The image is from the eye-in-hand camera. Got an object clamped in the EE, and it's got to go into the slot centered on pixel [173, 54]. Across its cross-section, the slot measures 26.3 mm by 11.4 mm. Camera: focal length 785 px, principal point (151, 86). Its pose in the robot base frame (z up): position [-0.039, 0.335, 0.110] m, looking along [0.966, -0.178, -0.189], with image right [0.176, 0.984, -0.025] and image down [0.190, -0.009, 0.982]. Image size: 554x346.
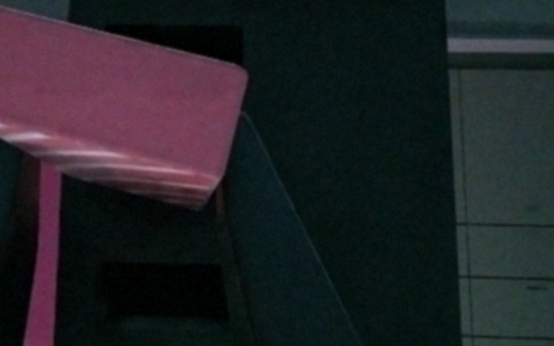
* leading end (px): (141, 166)
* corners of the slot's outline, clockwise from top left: (104, 24), (243, 25), (243, 84), (102, 82)
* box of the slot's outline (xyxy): [102, 24, 243, 84]
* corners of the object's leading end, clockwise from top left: (83, 122), (216, 156), (202, 211), (67, 176)
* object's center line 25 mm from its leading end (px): (133, 151)
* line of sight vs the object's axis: 6°
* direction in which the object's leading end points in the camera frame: [0.04, 0.19, 0.98]
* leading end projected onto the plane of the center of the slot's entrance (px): (142, 167)
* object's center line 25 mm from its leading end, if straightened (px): (132, 151)
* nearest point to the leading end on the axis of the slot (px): (173, 51)
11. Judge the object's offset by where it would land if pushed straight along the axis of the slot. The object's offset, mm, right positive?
-5.7 mm
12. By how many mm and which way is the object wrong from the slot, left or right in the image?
5.7 mm left
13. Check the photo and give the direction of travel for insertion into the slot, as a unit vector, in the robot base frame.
[0.99, -0.13, 0.00]
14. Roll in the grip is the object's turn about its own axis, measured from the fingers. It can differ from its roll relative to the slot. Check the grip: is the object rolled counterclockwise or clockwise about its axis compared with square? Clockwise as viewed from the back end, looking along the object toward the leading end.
clockwise
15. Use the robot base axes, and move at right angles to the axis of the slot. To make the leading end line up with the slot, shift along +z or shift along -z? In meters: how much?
0.0214 m -z
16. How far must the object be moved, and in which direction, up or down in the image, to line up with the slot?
21.2 mm up
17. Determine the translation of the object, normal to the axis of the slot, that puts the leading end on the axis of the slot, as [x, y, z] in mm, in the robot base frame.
[0.7, 5.2, -21.4]
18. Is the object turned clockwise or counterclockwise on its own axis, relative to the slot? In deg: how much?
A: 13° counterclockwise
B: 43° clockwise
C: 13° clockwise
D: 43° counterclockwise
C
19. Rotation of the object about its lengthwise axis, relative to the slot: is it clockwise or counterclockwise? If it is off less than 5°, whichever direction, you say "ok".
clockwise
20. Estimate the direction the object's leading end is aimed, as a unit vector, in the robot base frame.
[0.99, -0.14, 0.00]
